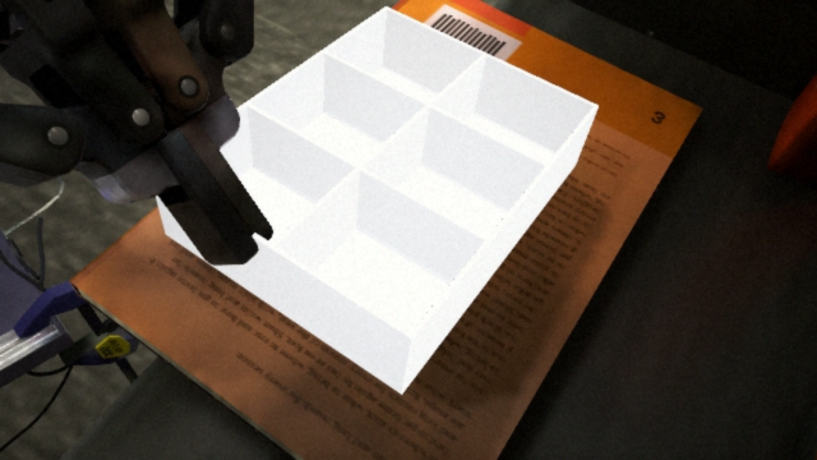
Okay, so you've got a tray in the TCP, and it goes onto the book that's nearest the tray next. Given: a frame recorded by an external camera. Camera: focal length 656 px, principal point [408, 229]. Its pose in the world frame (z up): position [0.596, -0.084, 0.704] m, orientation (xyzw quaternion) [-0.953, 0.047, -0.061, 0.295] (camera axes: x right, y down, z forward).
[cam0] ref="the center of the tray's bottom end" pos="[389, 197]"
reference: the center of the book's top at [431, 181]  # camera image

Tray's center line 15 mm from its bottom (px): [392, 165]
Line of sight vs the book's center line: 40°
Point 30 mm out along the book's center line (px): [442, 124]
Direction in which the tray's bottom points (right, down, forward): [-0.11, 0.65, 0.75]
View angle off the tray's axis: 44°
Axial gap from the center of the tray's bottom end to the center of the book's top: 10 mm
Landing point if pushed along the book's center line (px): [387, 213]

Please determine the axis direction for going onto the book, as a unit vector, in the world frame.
[0.00, 0.00, -1.00]

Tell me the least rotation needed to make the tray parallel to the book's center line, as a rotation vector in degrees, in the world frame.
[6, -2, 0]

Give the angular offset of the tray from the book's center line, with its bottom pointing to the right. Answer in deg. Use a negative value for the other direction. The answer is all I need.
0

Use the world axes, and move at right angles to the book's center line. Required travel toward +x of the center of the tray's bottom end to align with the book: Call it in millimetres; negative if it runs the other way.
18

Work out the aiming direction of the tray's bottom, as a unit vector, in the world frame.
[-0.03, -0.10, -0.99]

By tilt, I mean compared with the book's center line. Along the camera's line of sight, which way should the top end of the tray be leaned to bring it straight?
Toward the camera

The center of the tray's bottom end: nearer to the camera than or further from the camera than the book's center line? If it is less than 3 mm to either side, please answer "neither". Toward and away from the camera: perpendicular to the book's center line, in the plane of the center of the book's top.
Nearer

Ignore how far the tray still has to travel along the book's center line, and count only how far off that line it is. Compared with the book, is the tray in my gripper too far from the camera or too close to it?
It's too close to the camera.

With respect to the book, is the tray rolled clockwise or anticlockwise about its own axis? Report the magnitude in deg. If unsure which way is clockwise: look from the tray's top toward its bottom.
0°
